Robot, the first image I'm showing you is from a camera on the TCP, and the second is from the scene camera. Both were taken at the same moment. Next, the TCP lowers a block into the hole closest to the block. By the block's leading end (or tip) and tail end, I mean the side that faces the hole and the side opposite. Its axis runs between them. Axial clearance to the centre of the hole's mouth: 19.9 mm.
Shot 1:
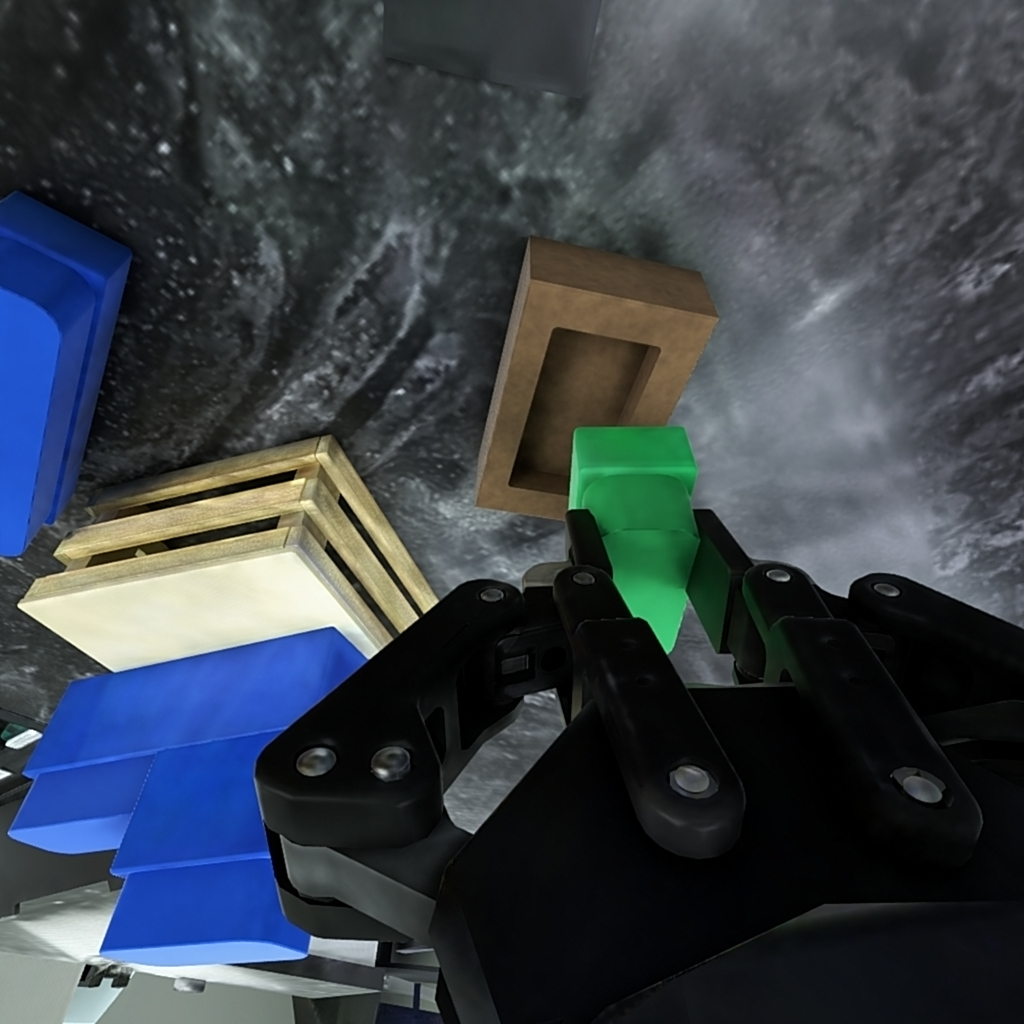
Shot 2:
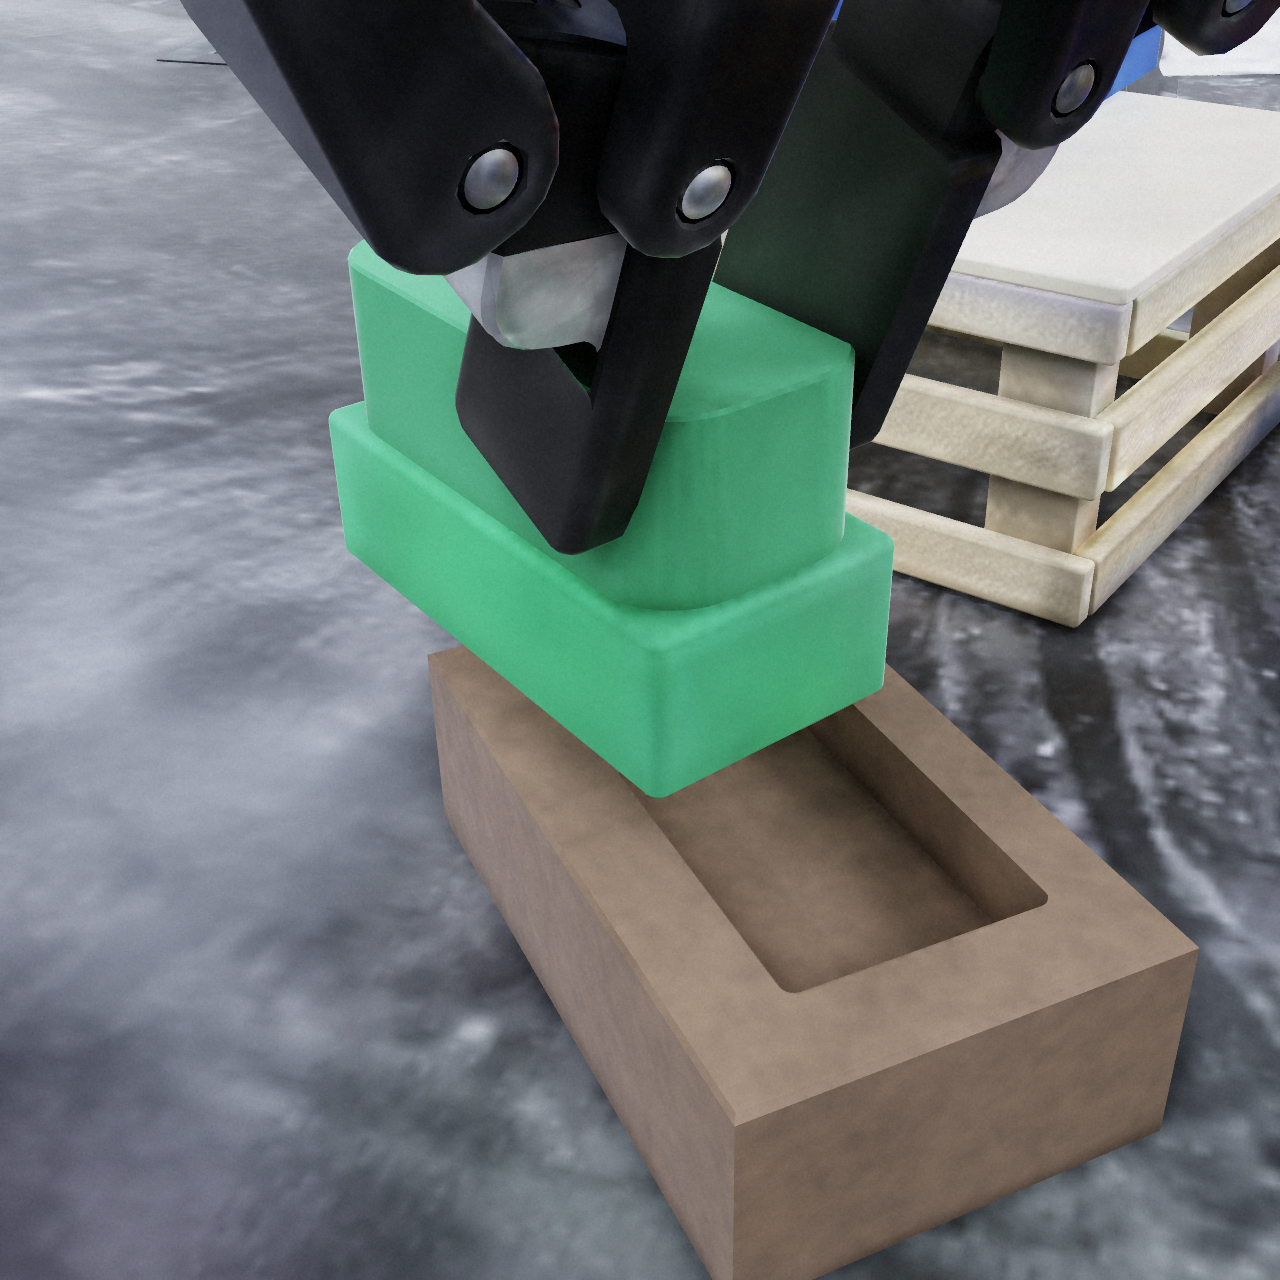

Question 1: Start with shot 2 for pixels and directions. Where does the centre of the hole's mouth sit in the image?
(775,778)
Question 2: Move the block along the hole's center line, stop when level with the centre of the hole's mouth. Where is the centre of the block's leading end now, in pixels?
(601,752)
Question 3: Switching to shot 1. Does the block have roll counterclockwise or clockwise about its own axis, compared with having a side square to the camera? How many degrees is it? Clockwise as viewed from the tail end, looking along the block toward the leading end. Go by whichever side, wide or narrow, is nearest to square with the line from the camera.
Clockwise, 13 degrees
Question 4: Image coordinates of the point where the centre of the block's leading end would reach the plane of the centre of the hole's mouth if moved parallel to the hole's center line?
(612,463)
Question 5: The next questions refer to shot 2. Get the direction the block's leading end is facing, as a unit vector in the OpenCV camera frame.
[0.02, 0.83, 0.55]
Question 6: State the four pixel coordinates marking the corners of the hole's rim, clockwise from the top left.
(546,678), (766,619), (1054,901), (786,997)
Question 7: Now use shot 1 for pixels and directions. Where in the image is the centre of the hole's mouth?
(577,424)
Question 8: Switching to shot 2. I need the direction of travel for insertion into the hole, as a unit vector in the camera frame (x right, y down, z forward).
[0.02, 0.85, 0.53]
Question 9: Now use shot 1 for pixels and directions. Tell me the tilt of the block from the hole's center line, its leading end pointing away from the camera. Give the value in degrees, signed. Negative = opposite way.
1
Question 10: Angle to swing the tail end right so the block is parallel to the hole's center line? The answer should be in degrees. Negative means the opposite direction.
-1
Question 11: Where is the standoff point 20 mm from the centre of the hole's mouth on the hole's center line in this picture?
(581,466)
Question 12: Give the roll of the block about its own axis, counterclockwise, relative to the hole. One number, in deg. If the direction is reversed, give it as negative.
13
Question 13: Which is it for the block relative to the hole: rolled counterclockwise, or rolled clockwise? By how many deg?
Counterclockwise, 13 degrees
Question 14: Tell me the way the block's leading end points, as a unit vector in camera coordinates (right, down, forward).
[0.00, -0.71, 0.71]
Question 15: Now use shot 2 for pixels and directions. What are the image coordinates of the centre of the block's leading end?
(595,611)
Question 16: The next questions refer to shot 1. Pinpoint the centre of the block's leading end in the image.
(618,506)
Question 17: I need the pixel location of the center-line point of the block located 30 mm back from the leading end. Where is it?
(630,580)
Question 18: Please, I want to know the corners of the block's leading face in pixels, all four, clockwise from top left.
(574,426), (686,425), (653,569), (564,570)
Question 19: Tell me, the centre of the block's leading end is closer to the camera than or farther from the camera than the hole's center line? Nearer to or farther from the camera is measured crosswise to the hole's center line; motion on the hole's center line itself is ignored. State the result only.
Farther
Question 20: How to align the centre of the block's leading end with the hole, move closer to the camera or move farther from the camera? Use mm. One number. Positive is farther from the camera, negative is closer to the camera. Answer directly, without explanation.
-19.1
